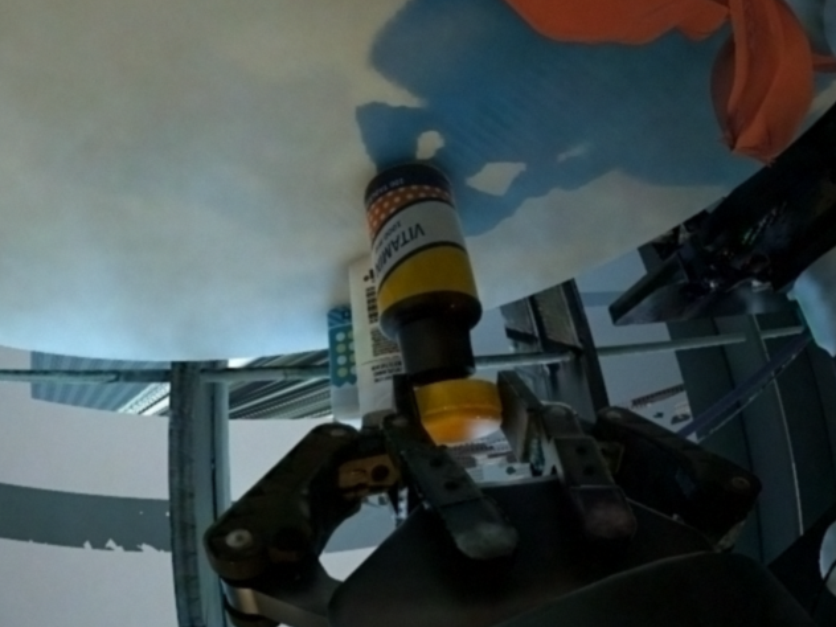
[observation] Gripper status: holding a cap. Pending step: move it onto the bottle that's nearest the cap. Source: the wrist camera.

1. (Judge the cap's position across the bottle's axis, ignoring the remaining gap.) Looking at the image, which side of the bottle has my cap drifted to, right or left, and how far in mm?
Right, 3.3 mm

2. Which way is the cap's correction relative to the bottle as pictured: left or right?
Left

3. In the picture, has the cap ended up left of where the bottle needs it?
No

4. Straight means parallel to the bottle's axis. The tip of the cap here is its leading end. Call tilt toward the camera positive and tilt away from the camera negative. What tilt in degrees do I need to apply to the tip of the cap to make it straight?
+7°
